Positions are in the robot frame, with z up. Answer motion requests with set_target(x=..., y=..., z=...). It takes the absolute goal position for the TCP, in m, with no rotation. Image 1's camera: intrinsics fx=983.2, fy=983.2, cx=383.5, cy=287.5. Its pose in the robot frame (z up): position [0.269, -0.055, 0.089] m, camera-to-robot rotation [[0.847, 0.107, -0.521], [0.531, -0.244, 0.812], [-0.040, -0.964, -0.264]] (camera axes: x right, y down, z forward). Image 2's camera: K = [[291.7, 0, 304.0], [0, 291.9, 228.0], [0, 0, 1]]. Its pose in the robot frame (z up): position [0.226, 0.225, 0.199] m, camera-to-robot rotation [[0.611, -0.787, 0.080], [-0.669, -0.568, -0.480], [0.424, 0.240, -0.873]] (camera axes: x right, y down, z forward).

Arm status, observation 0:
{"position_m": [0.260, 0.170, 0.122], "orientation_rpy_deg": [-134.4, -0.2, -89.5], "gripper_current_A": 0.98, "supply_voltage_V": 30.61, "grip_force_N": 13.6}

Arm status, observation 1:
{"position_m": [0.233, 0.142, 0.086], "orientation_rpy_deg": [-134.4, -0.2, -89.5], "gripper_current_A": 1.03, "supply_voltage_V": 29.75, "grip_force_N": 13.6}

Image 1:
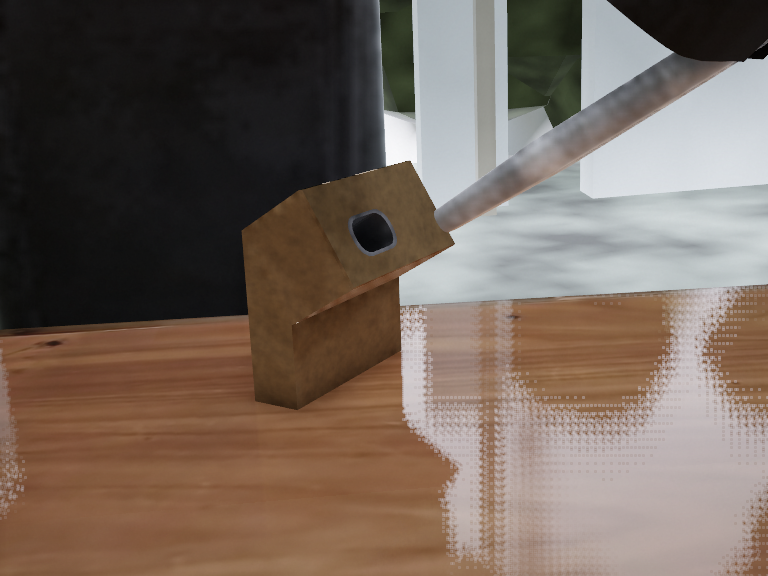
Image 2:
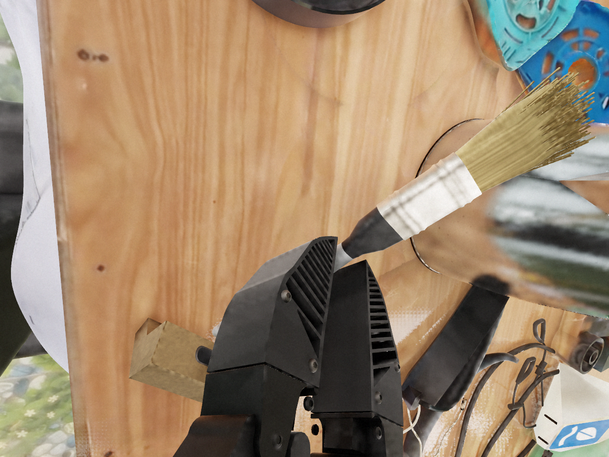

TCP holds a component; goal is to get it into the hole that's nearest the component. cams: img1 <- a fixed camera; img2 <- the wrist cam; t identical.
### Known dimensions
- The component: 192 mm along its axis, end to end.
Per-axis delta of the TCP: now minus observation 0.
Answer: [-0.027, -0.028, -0.036]
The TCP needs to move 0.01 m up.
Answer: set_target(x=0.233, y=0.142, z=0.096)
